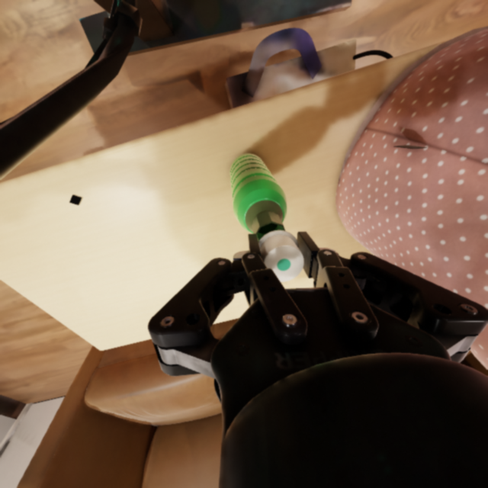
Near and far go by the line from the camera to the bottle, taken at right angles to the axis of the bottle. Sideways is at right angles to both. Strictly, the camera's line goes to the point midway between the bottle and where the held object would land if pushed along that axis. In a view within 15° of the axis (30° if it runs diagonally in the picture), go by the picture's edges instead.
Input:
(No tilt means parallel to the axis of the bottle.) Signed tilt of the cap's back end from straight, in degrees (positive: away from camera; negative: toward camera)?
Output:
-11°
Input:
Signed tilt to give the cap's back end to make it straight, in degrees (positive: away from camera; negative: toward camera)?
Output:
+11°
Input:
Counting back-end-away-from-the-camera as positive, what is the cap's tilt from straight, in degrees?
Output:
-11 degrees
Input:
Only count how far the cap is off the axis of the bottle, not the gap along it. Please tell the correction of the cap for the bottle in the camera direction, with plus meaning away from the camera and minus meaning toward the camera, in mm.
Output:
-2.4 mm
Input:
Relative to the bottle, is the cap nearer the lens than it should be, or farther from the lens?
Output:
Farther
